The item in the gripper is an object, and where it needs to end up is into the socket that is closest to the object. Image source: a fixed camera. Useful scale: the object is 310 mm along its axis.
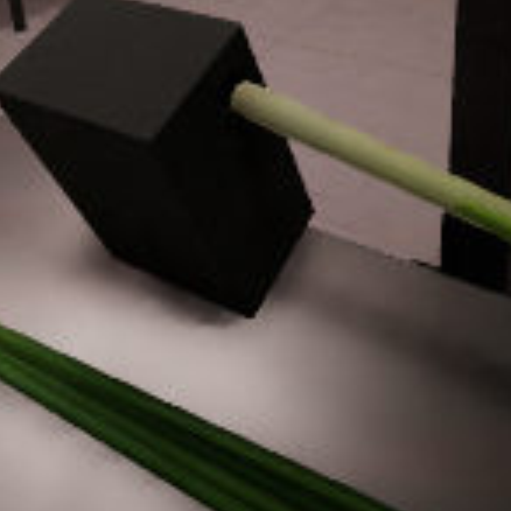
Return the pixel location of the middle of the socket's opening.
(233, 92)

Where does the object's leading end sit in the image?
(234, 92)

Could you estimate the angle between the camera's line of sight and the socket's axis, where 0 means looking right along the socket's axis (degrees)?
56

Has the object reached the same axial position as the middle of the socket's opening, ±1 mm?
yes

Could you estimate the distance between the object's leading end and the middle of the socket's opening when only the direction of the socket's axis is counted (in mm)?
0.2

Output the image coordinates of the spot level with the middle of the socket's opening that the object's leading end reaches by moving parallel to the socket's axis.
(233, 92)

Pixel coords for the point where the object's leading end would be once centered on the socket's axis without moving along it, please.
(234, 92)

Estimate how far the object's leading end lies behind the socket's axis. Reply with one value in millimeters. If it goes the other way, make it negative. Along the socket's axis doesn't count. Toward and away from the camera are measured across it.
0.0

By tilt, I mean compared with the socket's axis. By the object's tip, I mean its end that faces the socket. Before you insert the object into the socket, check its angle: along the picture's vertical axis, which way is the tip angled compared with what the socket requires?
Up

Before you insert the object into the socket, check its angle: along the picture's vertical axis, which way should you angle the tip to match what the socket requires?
Down

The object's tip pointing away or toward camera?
toward

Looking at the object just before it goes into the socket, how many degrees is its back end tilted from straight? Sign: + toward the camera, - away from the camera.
-6°
